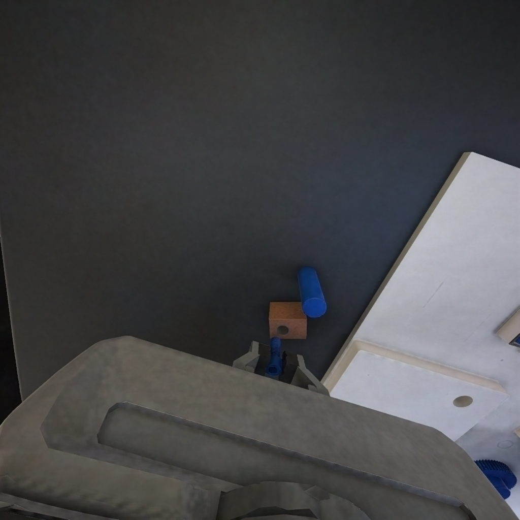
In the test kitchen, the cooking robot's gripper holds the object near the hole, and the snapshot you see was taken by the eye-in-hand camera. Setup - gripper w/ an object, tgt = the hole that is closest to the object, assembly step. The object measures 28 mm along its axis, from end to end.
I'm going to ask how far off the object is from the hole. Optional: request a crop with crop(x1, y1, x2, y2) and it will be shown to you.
crop(220, 310, 320, 410)
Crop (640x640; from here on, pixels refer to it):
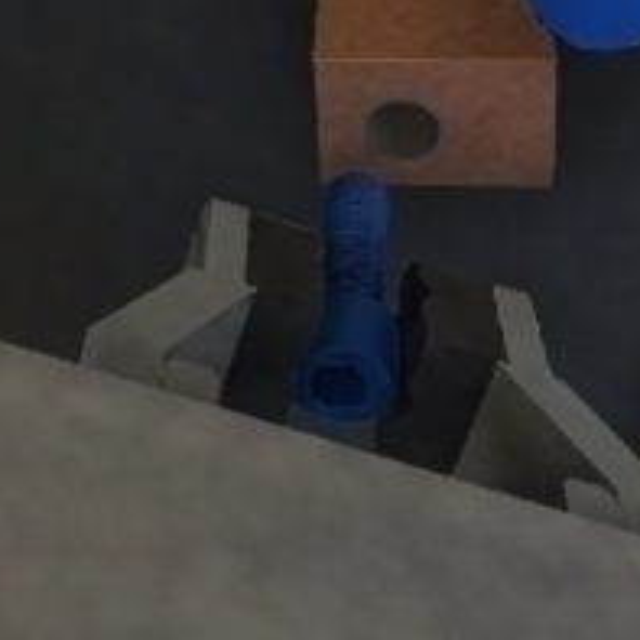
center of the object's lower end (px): [358, 194]
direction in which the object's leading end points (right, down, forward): [0.11, -0.46, 0.88]
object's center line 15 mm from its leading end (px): [352, 290]

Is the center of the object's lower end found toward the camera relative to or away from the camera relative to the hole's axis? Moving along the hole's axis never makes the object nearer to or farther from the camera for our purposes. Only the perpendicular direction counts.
away

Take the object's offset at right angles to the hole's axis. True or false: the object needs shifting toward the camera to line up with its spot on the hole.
True

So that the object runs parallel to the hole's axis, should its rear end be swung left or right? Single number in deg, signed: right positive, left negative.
2

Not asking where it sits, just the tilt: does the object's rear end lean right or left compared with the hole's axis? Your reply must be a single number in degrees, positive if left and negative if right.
2
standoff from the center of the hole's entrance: 6.8 mm
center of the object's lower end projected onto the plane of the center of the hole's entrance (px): [359, 158]

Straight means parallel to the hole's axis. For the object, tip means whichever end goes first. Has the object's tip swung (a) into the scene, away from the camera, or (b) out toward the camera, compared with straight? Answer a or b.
b

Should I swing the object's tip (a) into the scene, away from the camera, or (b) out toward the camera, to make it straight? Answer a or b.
a
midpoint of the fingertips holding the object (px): [346, 286]
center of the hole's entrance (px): [402, 130]
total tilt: 4°
